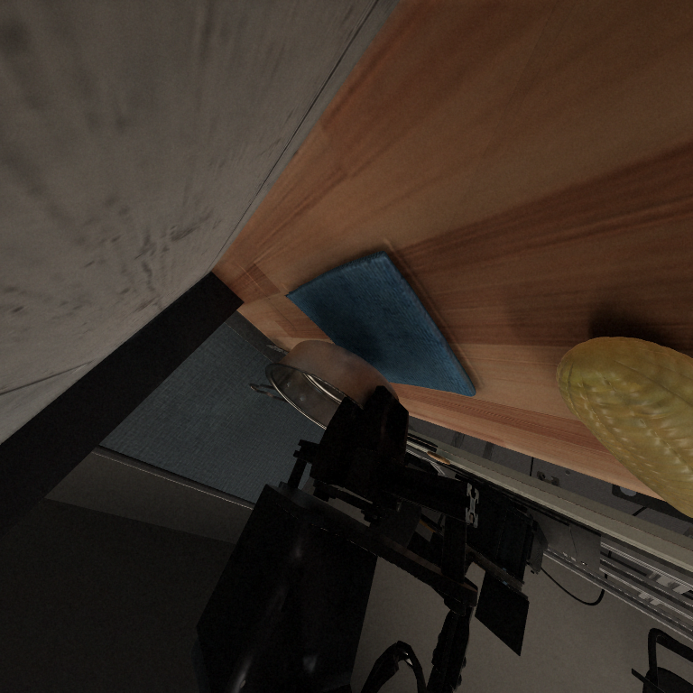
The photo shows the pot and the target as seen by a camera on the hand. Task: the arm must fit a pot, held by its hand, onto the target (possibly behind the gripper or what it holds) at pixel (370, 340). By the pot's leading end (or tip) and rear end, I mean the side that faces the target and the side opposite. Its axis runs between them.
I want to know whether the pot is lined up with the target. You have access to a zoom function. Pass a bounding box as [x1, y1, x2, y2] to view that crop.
[200, 100, 580, 480]
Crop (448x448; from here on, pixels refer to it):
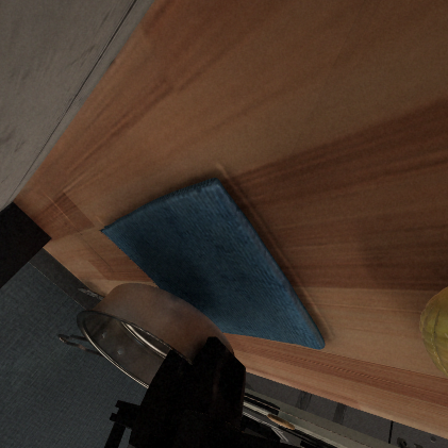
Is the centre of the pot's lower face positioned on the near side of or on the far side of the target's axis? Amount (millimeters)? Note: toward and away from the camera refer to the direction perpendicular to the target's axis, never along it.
Far side, 22.4 mm
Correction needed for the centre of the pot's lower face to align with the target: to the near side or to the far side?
Near side
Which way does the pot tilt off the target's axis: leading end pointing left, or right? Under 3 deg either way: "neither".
neither
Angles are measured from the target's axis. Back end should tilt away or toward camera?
away
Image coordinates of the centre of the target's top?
(200, 283)
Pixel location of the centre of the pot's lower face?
(170, 330)
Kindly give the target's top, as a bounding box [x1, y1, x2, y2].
[99, 170, 327, 350]
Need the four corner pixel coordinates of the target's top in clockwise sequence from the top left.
(99, 230), (208, 170), (327, 350), (197, 329)
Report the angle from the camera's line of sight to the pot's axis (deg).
66 deg
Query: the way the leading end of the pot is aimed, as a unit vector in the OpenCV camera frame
[0.49, -0.70, 0.52]
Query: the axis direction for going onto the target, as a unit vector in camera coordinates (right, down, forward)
[0.52, -0.76, 0.39]
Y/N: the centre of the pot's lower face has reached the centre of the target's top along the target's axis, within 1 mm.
No
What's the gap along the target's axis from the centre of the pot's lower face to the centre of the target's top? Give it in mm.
28.5 mm
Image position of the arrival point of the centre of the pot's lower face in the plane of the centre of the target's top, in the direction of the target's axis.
(192, 296)
